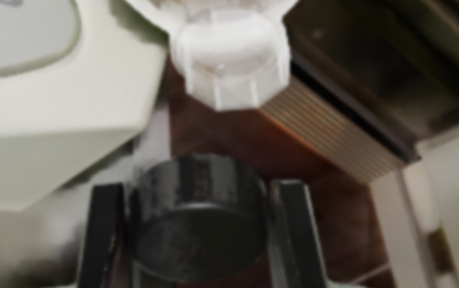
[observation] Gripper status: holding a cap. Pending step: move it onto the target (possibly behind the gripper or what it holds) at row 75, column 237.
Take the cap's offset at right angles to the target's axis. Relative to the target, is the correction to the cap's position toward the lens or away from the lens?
Toward the lens
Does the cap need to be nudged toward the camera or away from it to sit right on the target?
Toward it
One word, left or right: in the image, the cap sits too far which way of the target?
left
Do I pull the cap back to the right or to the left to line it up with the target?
right
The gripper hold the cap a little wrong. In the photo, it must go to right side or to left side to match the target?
Right side
